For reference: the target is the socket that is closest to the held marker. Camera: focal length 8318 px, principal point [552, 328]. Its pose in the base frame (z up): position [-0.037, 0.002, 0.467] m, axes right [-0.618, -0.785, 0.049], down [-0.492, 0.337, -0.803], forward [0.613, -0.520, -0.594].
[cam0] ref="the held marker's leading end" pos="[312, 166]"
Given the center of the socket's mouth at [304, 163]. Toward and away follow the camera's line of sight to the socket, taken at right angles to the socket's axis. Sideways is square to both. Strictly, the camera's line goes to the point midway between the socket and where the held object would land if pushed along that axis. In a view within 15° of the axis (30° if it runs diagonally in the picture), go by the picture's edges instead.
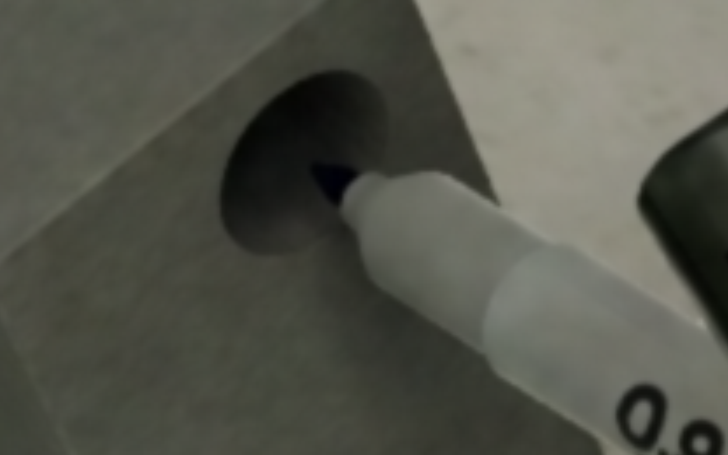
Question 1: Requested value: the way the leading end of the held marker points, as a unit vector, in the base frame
[0.99, 0.00, -0.12]
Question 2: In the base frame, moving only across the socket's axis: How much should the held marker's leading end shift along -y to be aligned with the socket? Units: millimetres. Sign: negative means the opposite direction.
0.0
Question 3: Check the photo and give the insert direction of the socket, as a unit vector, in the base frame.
[1.00, 0.00, 0.00]
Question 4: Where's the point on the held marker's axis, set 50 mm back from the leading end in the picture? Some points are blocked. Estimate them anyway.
[703, 415]
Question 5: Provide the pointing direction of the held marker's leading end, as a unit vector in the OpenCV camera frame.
[-0.62, -0.39, 0.68]
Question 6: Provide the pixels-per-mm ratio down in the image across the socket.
12.4
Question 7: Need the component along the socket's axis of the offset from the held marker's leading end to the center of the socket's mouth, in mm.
1.0 mm
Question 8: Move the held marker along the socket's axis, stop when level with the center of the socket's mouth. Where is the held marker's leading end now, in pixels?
[305, 160]
